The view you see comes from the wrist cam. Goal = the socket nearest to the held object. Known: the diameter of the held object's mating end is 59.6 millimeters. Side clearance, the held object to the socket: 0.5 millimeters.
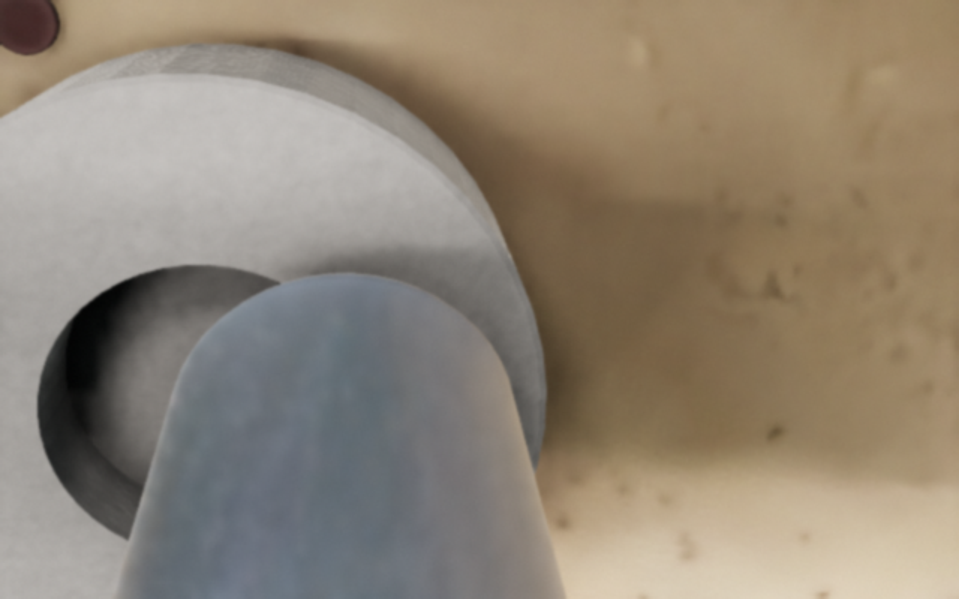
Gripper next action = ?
Swing the held object's rear end 5 deg closer to the camera, pivoting on its leading end. Shift the held object 24 mm left and 9 mm farther from the camera. Then push it straight in.
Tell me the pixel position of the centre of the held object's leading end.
(345, 419)
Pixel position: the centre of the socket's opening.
(208, 419)
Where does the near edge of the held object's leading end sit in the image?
(375, 271)
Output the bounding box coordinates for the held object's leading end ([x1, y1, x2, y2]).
[178, 269, 508, 549]
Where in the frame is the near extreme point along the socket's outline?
(230, 267)
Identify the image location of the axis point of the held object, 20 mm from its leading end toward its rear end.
(345, 485)
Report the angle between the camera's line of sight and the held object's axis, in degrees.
32
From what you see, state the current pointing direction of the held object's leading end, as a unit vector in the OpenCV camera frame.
[-0.11, -0.43, 0.90]
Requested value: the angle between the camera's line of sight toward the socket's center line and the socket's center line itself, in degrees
28
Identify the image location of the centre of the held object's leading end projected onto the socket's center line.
(200, 446)
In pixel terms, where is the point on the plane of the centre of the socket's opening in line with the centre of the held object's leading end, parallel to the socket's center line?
(346, 394)
